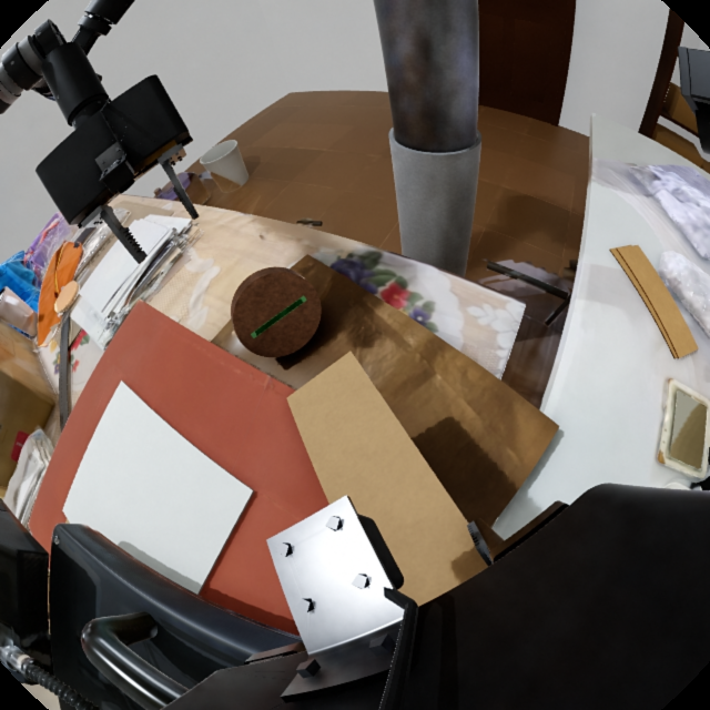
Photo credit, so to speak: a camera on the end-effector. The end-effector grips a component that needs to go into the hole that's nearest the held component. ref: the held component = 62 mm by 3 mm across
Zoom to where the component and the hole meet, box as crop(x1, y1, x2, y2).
crop(140, 200, 550, 610)
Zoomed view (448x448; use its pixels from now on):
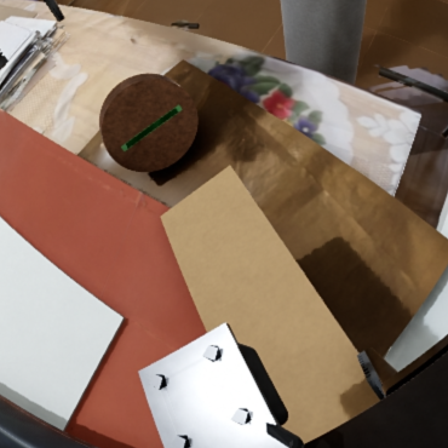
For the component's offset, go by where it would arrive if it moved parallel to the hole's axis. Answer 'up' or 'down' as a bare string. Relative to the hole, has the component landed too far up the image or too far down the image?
up
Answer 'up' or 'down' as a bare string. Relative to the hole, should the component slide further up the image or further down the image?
down
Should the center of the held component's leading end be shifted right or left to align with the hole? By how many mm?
right, 2 mm
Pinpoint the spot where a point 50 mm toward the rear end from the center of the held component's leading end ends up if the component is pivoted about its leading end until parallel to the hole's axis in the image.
[225, 235]
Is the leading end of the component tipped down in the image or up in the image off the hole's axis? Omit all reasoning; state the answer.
up
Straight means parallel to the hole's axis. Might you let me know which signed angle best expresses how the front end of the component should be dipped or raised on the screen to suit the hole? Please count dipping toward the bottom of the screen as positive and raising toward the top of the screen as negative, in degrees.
+8°
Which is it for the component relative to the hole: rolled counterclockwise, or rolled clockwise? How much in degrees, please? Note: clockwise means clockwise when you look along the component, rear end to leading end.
counterclockwise, 5°
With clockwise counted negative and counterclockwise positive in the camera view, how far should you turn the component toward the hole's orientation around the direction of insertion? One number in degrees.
-5°
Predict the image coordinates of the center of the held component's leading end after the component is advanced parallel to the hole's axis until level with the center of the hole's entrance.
[149, 123]
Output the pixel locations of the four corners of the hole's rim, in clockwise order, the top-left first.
[124, 144], [175, 107], [178, 111], [127, 148]
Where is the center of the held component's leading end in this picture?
[195, 192]
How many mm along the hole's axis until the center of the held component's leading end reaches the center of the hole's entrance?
Unclear from this far: probably 119 to 157 mm. A closer look would help.
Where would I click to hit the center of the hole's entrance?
[151, 128]
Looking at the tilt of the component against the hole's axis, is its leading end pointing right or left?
right
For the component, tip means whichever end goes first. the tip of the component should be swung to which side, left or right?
left
